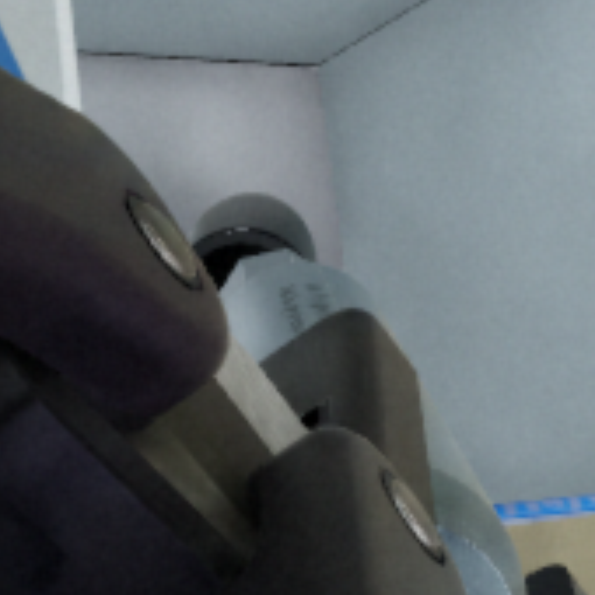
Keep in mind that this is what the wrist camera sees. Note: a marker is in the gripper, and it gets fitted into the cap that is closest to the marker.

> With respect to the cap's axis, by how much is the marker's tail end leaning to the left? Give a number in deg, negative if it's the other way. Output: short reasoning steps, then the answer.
Leading end at [276, 308]
10 mm back along its center line: [280, 323]
If it were straight, that would be at [274, 327]
The difference has a component of 5.9 px to the right
At about 7.87 px/mm, that's 5.9 / 7.87 = 0.7 mm
Its tail end leans asin(0.7 / 10) = 4° that way, so its leading end points to the left
Final answer: -4
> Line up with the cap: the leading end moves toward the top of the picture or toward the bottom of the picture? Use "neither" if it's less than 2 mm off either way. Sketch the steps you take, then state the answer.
Leading end at [276, 308], cap at [241, 303]
Gap along the axis ≈ 20.2 mm
Pushed straight in, it lands at [280, 275]
Its miss has a component of 27.5 px toward the top of the picture
Scale that way ≈ 6.76 px/mm
Offset = 27.5 / 6.76 = 4.1 mm
Final answer: down
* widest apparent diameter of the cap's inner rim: 123 px
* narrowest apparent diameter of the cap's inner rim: 119 px
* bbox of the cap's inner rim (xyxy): [180, 243, 303, 362]
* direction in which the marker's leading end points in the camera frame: [-0.11, -0.11, 0.99]
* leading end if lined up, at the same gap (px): [234, 338]
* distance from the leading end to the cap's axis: 6.9 mm
